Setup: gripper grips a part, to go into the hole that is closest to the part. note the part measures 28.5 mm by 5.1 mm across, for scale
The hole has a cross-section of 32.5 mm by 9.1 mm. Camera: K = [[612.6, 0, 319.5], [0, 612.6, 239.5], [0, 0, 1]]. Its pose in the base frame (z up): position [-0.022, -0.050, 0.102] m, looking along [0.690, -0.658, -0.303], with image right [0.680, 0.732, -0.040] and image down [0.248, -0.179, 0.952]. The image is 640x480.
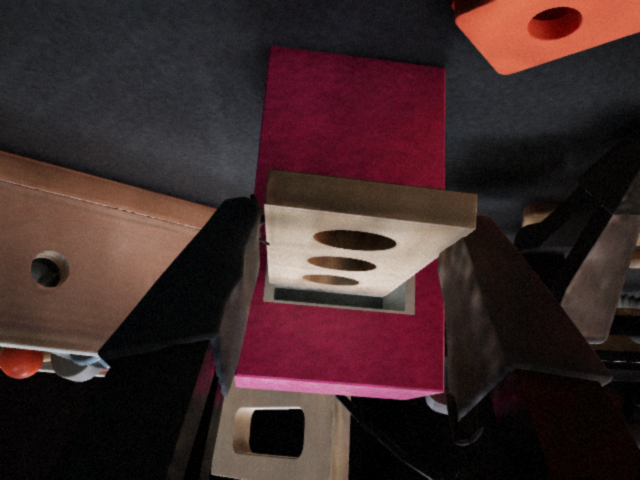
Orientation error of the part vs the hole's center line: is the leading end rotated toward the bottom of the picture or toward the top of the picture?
Up

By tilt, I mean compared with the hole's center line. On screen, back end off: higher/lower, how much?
Lower, 5°

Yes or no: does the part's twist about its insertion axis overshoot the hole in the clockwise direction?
Yes

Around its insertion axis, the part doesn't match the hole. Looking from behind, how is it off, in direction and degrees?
Clockwise by 2°

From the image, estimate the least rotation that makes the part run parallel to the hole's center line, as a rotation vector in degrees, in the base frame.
[-4, -3, -3]

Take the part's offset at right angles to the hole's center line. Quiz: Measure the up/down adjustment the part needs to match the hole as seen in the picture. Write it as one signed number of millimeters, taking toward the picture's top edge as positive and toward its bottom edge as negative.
-1 mm

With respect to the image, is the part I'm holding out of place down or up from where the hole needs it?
up

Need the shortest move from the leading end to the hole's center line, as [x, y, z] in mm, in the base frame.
[2.6, 2.2, 1.3]

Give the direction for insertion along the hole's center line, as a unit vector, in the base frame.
[0.64, -0.77, 0.00]

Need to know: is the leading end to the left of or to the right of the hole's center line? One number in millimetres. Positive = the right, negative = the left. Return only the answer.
-3

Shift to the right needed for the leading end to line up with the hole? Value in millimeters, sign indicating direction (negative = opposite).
3

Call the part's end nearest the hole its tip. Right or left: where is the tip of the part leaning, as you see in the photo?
right

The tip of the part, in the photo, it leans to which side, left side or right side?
right

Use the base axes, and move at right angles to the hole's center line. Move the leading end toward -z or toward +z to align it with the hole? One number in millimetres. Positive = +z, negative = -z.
1

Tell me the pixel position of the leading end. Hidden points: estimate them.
[328, 279]

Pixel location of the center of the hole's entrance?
[340, 287]

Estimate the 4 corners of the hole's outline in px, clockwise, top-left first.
[276, 263], [405, 275], [405, 311], [273, 299]

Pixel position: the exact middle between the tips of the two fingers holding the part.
[355, 229]

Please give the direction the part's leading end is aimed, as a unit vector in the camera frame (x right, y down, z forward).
[-0.07, 0.22, 0.97]

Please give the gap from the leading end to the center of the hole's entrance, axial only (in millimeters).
2

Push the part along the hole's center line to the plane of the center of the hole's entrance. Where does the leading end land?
[327, 281]
